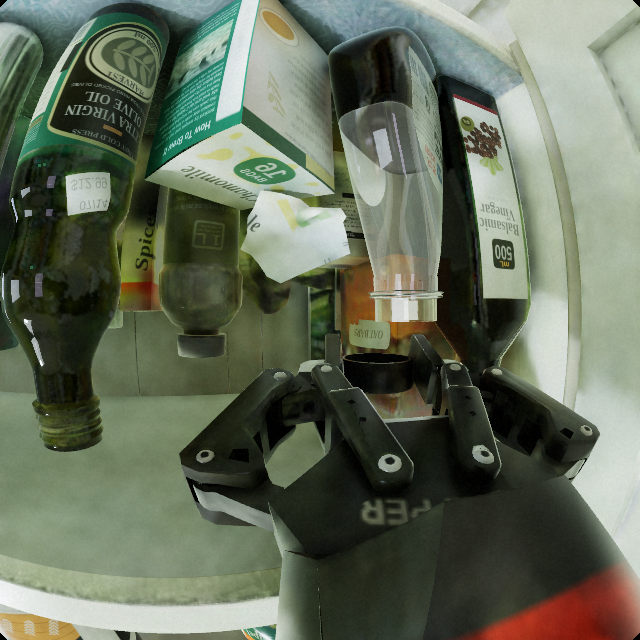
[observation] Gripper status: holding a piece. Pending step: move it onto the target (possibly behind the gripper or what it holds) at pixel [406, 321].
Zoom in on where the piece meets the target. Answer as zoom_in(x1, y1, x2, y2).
zoom_in(270, 250, 490, 470)
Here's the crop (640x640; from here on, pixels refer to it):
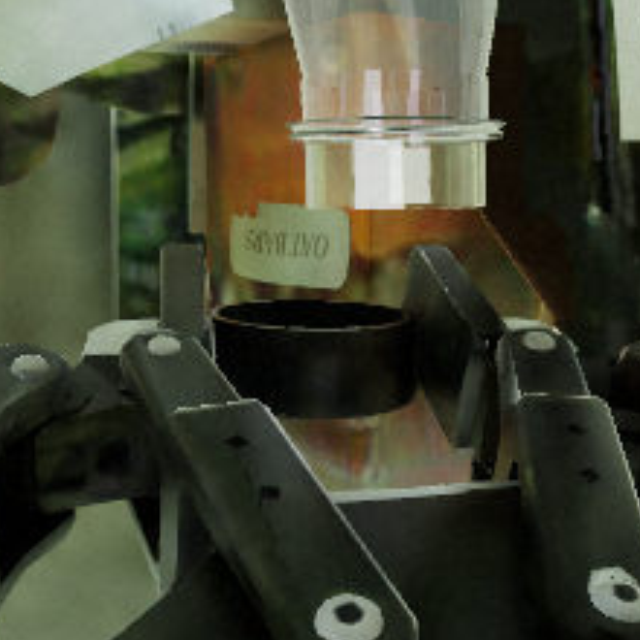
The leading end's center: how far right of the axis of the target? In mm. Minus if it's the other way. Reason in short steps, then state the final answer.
Leading end at (312, 311), target at (396, 207)
Gap along the axis ≈ 18.7 mm
Pushed straight on, it lands at (312, 208)
Its miss has a component of 83.5 px left
Scale that way ≈ 5.47 px/mm
Offset = 83.5 / 5.47 = 15.3 mm
Final answer: -15.3
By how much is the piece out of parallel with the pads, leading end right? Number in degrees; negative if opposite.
-1
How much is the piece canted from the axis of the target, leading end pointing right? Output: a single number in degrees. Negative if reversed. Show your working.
Leading end at (312, 311)
10 mm back along its center line: (311, 365)
If it were straight, that would be at (311, 365)
The difference has a component of 0.2 px left
At about 5.46 px/mm, that's 0.2 / 5.46 = 0.0 mm
Its back end leans asin(0.0 / 10) = 0° that way
Final answer: 0
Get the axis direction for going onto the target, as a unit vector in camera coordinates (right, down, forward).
[-0.01, -1.00, -0.02]
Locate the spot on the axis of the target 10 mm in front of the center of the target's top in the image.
(395, 261)
